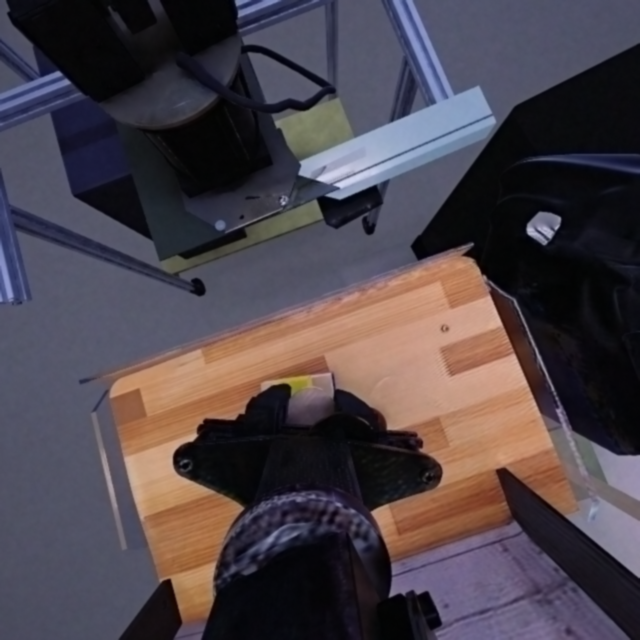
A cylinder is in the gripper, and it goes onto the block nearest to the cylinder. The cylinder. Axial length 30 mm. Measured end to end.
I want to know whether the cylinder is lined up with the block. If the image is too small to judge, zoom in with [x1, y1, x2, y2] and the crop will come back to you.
[250, 290, 410, 450]
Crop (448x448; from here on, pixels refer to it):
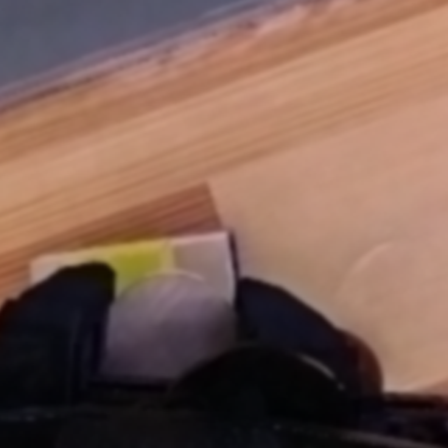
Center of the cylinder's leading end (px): (169, 333)
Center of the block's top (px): (117, 311)
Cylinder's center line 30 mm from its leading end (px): (170, 349)
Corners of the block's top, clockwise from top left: (57, 261), (162, 247), (177, 361), (70, 374)
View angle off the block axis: 14°
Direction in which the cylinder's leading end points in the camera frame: [-0.04, 0.20, 0.98]
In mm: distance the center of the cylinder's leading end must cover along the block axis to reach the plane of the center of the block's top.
Can't tell exactly when looking along the axis: probably 4 to 28 mm. A side view would help.
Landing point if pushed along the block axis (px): (178, 314)
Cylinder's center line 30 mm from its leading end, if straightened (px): (154, 366)
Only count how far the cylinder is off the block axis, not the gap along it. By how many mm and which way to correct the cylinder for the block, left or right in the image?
16 mm left
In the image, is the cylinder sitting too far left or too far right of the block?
Right
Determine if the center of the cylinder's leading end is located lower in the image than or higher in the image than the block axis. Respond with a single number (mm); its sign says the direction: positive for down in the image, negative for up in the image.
1
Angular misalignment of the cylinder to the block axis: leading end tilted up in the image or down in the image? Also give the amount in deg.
Down, 6°
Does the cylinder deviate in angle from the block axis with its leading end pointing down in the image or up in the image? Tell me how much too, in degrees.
Down, 6°
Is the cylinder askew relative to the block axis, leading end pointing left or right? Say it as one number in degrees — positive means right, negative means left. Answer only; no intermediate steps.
-6
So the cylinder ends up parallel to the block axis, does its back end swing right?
No
